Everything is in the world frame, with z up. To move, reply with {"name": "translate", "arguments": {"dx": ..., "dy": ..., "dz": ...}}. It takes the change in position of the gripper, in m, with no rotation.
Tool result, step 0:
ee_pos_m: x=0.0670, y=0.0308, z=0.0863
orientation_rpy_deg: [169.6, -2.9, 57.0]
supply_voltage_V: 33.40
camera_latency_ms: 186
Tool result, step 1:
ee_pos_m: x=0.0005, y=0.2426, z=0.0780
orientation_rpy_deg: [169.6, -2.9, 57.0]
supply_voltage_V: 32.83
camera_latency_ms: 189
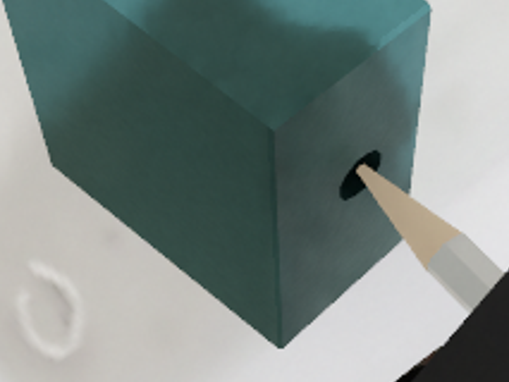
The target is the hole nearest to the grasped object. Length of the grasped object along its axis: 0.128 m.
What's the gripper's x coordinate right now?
0.0005

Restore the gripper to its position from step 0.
{"name": "translate", "arguments": {"dx": 0.0665, "dy": -0.2118, "dz": 0.0083}}

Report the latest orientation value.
[169.6, -2.9, 57.0]
